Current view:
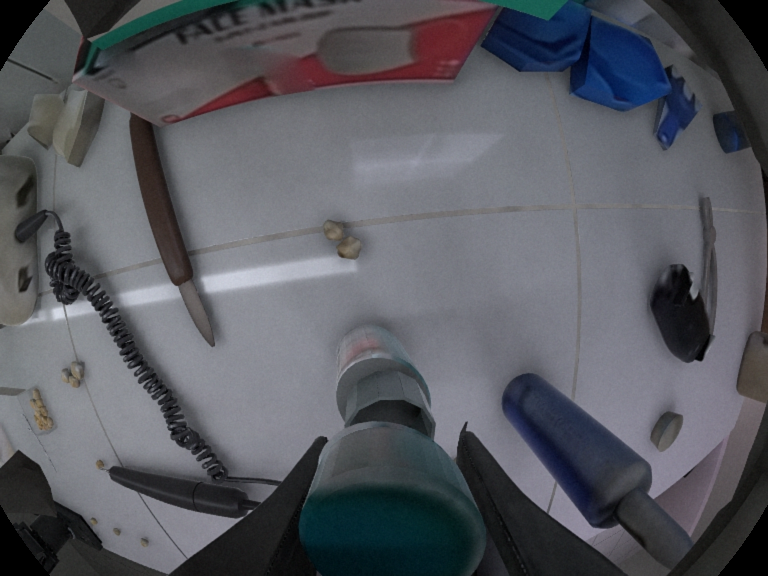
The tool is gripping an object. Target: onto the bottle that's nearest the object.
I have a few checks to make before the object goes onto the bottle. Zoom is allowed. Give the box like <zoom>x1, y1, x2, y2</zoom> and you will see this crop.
<zoom>290, 286, 580, 576</zoom>
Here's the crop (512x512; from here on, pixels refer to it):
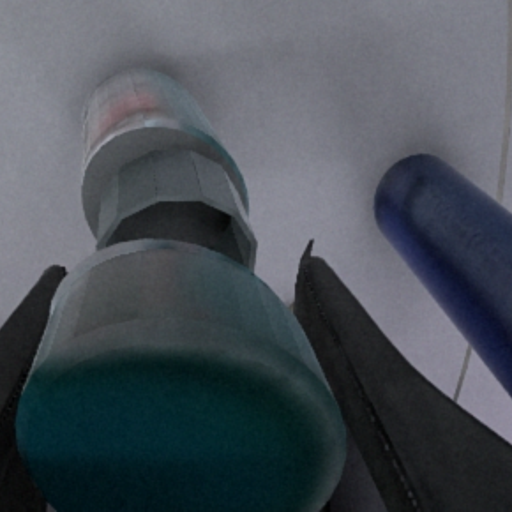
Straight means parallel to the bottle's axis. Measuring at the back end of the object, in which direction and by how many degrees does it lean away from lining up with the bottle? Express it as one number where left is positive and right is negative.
+5.9°
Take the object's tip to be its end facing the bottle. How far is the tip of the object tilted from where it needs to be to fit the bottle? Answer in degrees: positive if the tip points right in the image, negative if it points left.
+5.9°
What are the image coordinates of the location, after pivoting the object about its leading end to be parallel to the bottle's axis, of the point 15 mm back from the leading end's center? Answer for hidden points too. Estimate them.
[184, 447]
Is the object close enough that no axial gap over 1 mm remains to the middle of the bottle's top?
no
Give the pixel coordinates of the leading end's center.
[175, 367]
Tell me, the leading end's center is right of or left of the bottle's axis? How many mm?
2.4 mm left
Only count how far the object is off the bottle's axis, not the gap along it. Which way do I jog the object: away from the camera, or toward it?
away
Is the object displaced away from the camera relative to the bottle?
No
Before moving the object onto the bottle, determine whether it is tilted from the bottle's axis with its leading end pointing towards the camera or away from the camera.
away
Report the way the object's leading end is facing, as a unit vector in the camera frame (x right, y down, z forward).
[0.06, 0.06, 1.00]
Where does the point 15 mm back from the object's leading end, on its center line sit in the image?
[169, 433]
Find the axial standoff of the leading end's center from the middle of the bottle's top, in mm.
28.1
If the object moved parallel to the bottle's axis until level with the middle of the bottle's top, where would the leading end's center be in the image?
[164, 260]
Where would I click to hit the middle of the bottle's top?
[177, 263]
